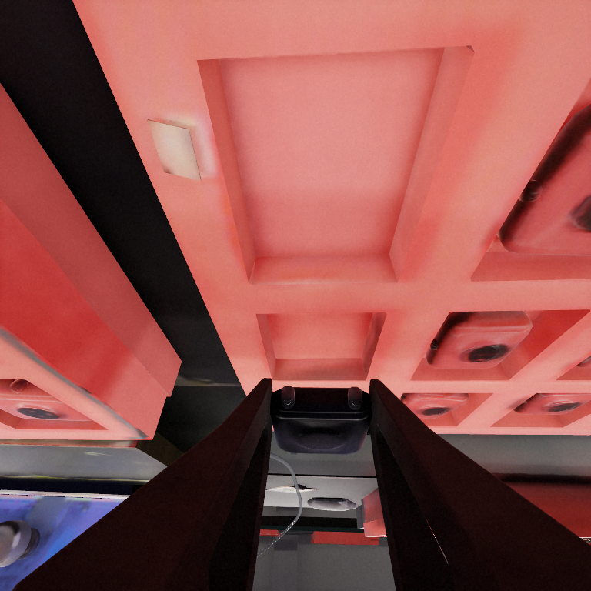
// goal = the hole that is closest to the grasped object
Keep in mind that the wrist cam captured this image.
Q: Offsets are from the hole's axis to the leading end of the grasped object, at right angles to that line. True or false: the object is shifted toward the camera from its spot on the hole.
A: True
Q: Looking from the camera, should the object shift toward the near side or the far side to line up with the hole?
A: Far side
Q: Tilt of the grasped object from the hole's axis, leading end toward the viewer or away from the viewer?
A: Away
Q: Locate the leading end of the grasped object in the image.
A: (319, 412)
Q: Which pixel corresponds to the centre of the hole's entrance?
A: (319, 352)
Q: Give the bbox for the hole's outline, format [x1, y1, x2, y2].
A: [254, 311, 387, 380]
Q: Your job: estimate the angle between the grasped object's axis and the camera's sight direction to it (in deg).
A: 66 degrees
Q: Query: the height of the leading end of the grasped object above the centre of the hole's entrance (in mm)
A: 27.5 mm
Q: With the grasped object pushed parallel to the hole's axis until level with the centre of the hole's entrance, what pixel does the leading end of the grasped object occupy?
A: (318, 347)
